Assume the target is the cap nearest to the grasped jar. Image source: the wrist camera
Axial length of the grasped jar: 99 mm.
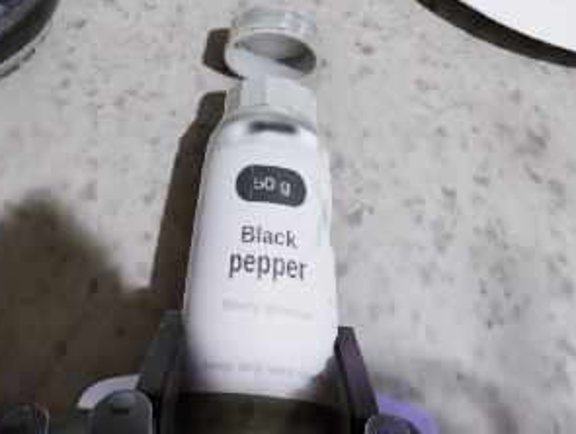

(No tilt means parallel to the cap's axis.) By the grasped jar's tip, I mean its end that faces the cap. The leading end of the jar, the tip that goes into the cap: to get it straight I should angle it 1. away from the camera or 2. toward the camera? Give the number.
2

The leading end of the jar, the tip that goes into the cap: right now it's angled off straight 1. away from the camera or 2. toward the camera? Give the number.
1

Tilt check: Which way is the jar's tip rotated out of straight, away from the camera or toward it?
The tip is rotated 4° away from the camera.
